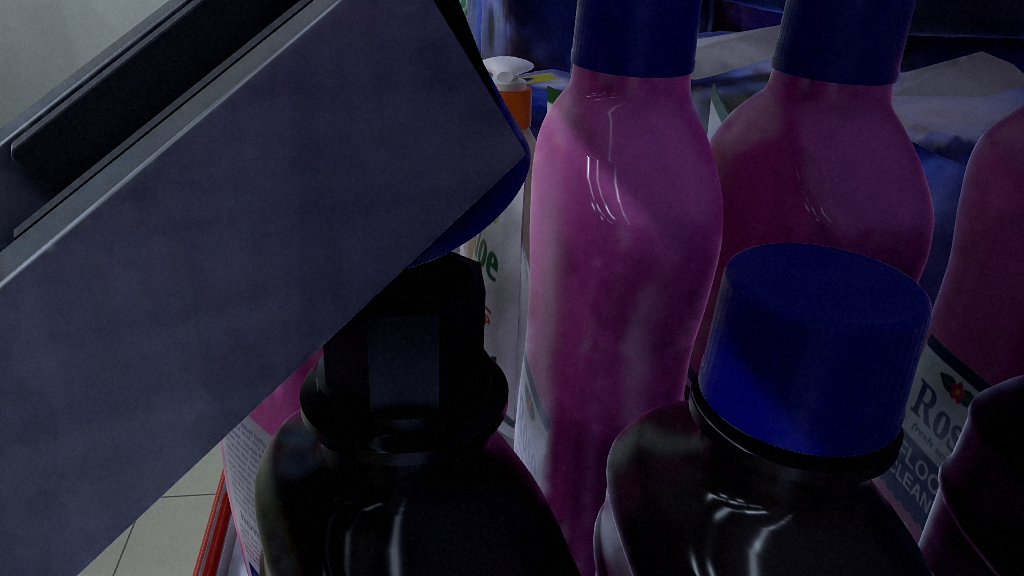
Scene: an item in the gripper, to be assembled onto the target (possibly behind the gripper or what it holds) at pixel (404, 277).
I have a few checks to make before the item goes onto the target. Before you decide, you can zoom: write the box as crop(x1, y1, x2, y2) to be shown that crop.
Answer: crop(170, 40, 590, 460)
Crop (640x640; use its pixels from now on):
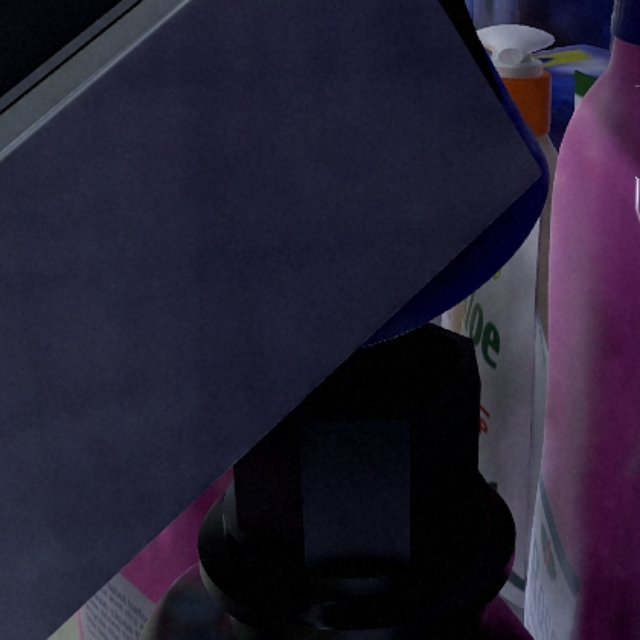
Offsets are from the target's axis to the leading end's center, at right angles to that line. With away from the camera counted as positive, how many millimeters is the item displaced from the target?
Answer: 1.5 mm
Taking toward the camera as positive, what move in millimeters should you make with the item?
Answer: 1.5 mm
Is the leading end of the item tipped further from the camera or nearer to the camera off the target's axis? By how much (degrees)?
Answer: further, 13 degrees
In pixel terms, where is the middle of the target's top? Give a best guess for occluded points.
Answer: (357, 361)
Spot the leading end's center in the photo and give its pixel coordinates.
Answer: (398, 233)
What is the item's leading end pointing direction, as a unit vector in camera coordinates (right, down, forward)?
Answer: [0.40, 0.67, 0.63]
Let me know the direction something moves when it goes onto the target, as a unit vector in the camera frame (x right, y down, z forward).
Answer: [-0.05, 0.89, 0.46]
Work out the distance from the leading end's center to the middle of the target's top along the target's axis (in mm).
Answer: 11.5 mm
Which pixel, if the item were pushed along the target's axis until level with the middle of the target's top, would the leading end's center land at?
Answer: (398, 353)
